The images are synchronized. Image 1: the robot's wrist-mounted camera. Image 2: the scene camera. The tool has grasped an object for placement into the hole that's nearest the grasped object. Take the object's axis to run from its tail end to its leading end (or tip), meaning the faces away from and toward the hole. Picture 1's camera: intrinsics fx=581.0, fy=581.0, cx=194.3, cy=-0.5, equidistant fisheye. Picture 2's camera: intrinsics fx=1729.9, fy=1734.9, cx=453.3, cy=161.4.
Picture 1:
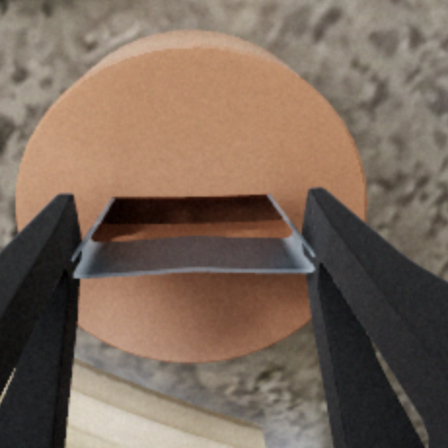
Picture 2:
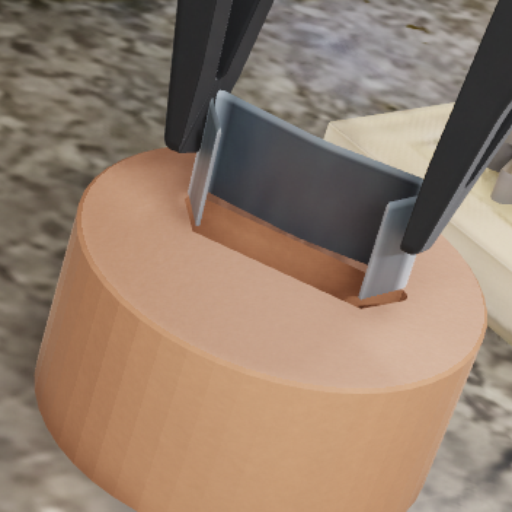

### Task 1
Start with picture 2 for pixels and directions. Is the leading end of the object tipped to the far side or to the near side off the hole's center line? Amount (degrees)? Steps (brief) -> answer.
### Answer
If it were straight, the object would be seen about 59° from end-on
It's seen about 51° from end-on
Its tail end leans 59 - 51 = 8° to the near side, so its leading end points to the far side
So: Far side, 8°
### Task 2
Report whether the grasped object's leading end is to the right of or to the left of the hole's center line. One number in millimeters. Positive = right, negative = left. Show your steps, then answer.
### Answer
Leading end at (289, 246), hole at (288, 256)
Gap along the axis ≈ 3.1 mm
Pushed straight in, it lands at (285, 259)
Its miss has a component of 1.9 px left
Scale that way ≈ 5.19 px/mm
Offset = 1.9 / 5.19 = 0.4 mm
So: -0.4
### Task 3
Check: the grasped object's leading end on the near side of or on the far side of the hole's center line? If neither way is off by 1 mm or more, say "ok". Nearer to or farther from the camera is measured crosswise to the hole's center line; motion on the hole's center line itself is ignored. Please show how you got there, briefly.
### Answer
Picture 2: leading end at (289, 246), hole at (288, 256)
Picture 1: leading end at (191, 221), hole at (191, 222)
Let g be the gap along the axis, d the offset away from picture 2's camera, and s the offset to the right in picture 2
s ≈ -0.4 mm
In picture 2 it looks 1.8 mm out along the axis: 0.86 g + 0.51 d = 1.8
In picture 1 it looks -0.4 mm out along the axis: 0.4 g + 0.89 d + 0.21 s = -0.4
Solving: g = 3.1 mm, d = -1.8 mm
So: Near side
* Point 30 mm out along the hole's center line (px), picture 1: (192, 287)
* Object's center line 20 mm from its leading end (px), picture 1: (192, 246)
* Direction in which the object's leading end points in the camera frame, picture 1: [-0.02, 0.13, 0.99]
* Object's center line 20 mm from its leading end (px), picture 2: (311, 165)
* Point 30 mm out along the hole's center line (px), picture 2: (332, 124)
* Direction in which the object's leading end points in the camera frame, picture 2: [-0.26, 0.77, 0.58]
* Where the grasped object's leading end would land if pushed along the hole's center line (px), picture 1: (191, 215)
